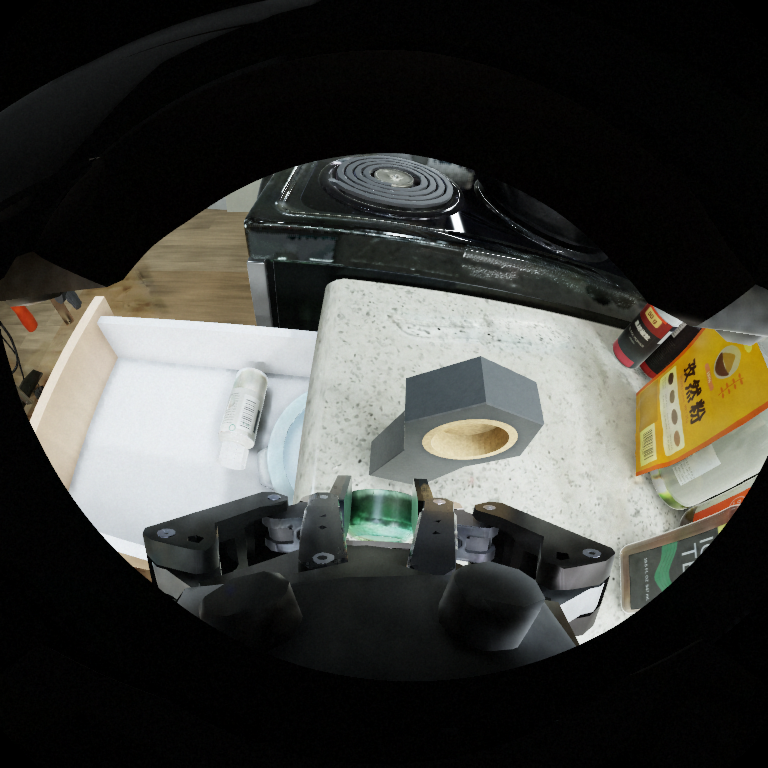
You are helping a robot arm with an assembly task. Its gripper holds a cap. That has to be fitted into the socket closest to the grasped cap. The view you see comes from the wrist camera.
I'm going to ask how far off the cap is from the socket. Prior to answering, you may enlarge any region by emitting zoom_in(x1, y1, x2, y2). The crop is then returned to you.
zoom_in(170, 230, 580, 640)
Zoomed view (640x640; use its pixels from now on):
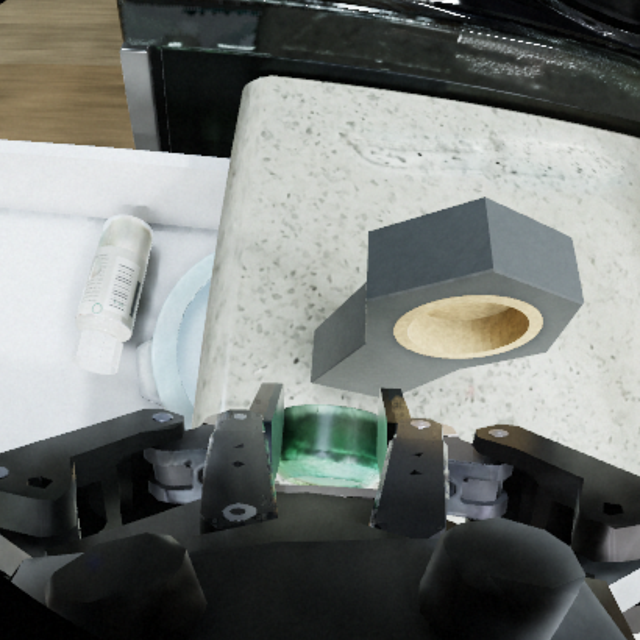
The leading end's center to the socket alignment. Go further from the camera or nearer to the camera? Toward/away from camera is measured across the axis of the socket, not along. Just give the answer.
Nearer
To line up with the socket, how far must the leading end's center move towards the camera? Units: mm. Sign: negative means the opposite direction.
17.0
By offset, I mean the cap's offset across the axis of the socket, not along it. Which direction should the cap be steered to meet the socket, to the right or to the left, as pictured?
It should be steered to the right.
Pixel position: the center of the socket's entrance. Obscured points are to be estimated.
(468, 330)
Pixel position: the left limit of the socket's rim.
(406, 331)
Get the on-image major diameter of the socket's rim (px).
122
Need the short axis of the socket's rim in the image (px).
51
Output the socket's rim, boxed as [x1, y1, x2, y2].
[407, 302, 529, 353]
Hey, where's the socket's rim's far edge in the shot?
(462, 353)
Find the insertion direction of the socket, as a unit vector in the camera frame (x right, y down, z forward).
[0.06, -0.83, 0.55]
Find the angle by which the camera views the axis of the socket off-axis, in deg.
66
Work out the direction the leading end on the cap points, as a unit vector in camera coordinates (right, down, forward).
[0.07, -0.83, 0.55]
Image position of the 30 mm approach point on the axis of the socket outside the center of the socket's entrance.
(472, 416)
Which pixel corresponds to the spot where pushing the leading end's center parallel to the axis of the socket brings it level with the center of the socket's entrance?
(335, 350)
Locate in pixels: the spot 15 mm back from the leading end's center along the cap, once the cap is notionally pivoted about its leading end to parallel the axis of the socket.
(329, 461)
